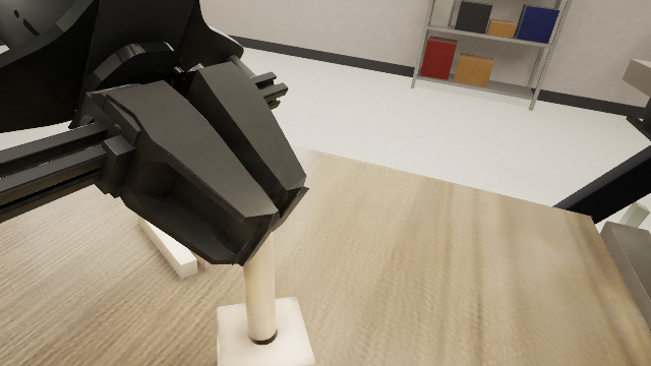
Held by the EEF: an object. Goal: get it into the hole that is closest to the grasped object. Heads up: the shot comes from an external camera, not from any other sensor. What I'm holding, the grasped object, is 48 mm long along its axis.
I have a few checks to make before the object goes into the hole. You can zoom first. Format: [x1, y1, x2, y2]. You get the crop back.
[180, 226, 320, 366]
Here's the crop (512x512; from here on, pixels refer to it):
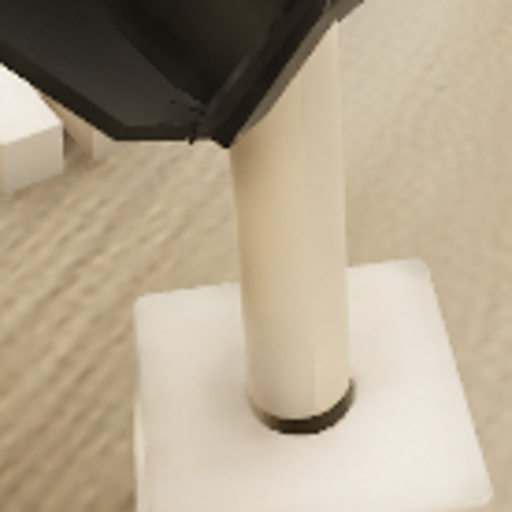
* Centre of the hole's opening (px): (301,390)
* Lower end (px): (299,381)
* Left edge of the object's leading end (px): (247,384)
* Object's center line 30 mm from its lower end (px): (283,113)
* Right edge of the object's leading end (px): (351,378)
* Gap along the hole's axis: 2 mm
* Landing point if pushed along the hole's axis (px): (299,393)
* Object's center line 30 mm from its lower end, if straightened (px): (313,120)

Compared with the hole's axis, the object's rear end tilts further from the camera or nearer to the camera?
Further

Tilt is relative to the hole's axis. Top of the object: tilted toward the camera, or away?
Away

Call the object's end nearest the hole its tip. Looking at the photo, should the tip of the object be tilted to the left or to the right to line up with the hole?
To the left.

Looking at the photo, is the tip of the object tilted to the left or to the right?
To the right.
